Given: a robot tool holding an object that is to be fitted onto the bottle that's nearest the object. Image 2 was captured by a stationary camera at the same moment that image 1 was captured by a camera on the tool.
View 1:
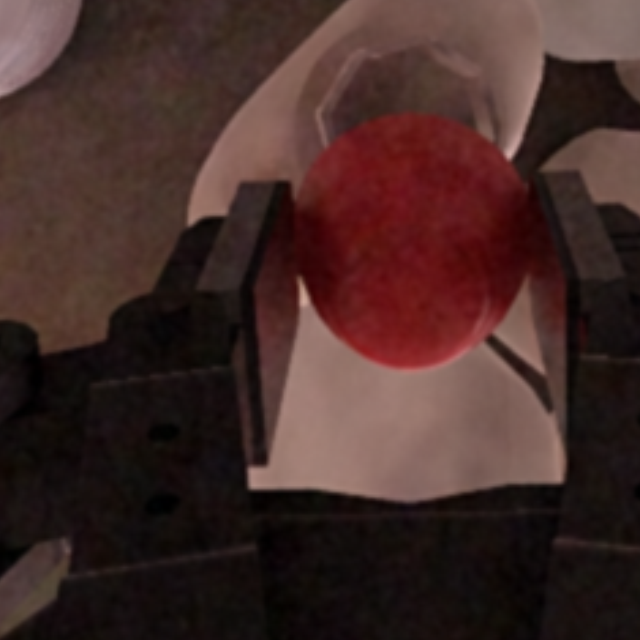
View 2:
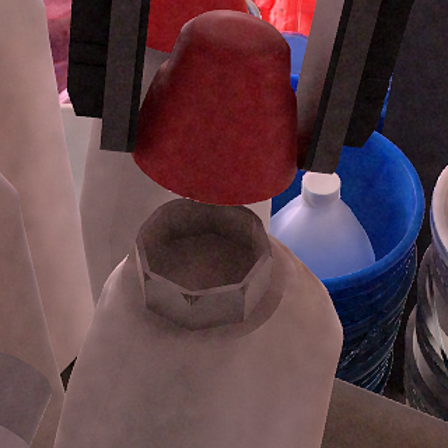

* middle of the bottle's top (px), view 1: [413, 125]
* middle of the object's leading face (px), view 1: [412, 232]
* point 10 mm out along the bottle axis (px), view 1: [423, 127]
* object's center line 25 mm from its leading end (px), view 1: [410, 284]
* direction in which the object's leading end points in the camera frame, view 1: [0.04, -0.12, 0.99]
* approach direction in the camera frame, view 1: [-0.12, 0.03, 0.99]
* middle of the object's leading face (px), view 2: [213, 155]
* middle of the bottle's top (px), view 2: [203, 242]
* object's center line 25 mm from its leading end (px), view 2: [235, 47]
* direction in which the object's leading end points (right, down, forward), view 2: [-0.18, 0.73, 0.66]
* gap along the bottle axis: 10.2 mm
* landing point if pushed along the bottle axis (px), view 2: [213, 190]
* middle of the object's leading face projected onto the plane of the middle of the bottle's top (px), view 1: [401, 224]

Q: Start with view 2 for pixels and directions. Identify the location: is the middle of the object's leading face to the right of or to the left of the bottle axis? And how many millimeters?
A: right, 2.2 mm

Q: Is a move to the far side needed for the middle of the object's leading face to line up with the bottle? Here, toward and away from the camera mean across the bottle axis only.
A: no

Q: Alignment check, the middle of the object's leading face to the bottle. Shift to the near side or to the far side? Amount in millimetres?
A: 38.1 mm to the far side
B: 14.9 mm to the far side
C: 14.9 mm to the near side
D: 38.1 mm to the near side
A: C

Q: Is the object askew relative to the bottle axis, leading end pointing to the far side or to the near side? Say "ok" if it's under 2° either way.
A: near side

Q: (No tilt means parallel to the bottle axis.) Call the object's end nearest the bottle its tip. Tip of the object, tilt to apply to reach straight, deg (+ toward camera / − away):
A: -8°

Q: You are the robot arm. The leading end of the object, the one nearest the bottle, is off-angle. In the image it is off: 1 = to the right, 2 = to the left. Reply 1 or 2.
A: 2

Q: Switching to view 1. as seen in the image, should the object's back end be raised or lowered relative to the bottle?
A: it should be raised.

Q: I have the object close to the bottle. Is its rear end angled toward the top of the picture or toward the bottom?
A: Bottom
